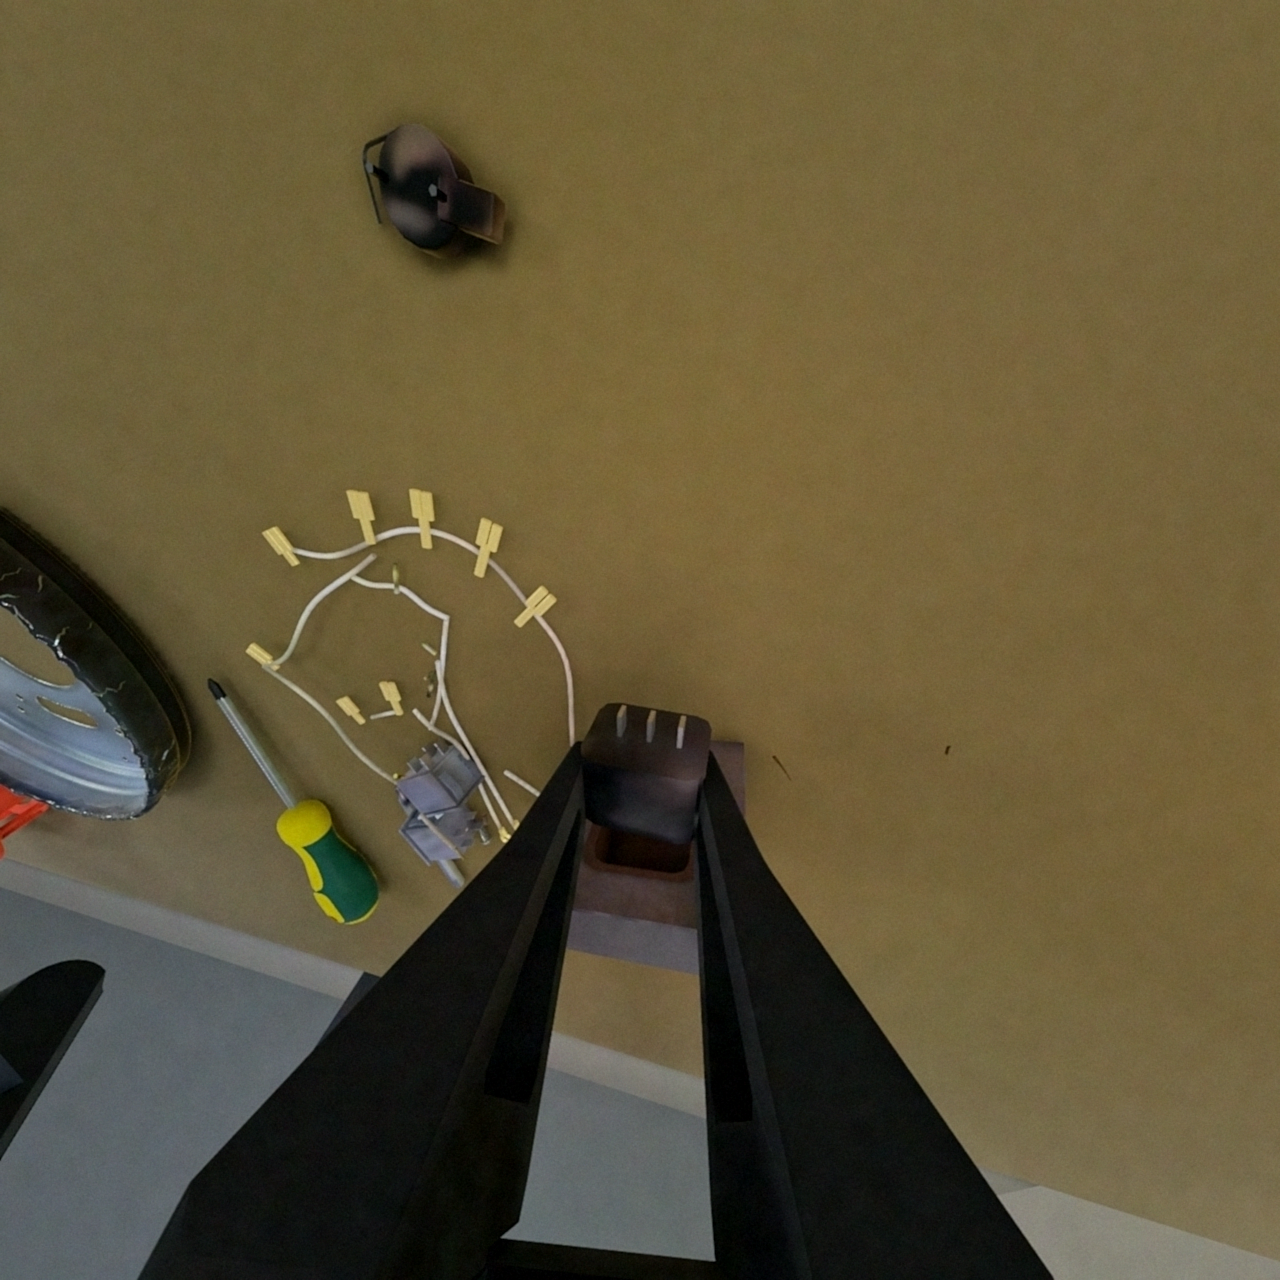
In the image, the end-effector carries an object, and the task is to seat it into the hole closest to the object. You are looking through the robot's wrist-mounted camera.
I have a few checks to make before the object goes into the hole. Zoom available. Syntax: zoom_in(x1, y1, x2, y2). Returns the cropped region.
zoom_in(470, 700, 890, 1120)
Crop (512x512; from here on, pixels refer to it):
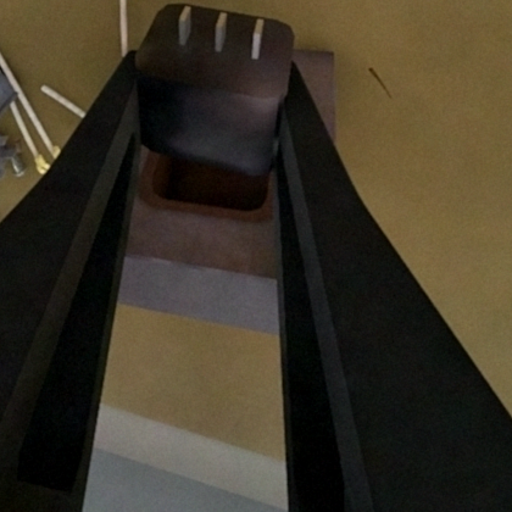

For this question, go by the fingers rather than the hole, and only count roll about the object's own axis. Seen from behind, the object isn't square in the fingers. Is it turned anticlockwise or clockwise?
clockwise

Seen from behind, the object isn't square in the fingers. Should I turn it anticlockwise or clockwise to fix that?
anticlockwise

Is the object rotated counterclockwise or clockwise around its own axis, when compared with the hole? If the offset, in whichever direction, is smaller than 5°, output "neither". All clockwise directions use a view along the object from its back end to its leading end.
neither

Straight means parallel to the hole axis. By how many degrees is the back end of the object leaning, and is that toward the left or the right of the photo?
6°, toward the right.

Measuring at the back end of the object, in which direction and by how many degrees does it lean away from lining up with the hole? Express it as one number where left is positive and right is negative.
-6°

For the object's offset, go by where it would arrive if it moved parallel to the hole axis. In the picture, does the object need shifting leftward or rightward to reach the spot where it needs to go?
It needs shifting leftward.

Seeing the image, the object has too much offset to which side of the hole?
The right

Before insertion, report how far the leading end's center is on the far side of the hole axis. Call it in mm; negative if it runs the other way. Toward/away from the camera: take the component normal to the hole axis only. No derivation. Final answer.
-15.4

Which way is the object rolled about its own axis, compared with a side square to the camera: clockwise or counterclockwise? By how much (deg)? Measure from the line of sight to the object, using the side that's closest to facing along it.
11° clockwise
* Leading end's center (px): (214, 120)
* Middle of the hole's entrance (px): (213, 163)
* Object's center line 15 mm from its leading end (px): (216, 68)
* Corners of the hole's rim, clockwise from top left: (170, 121), (273, 133), (265, 214), (146, 196)
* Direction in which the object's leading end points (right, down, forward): [-0.02, 0.87, 0.50]
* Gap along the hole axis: 36.1 mm
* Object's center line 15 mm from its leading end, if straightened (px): (208, 68)
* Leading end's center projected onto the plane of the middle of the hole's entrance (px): (224, 218)
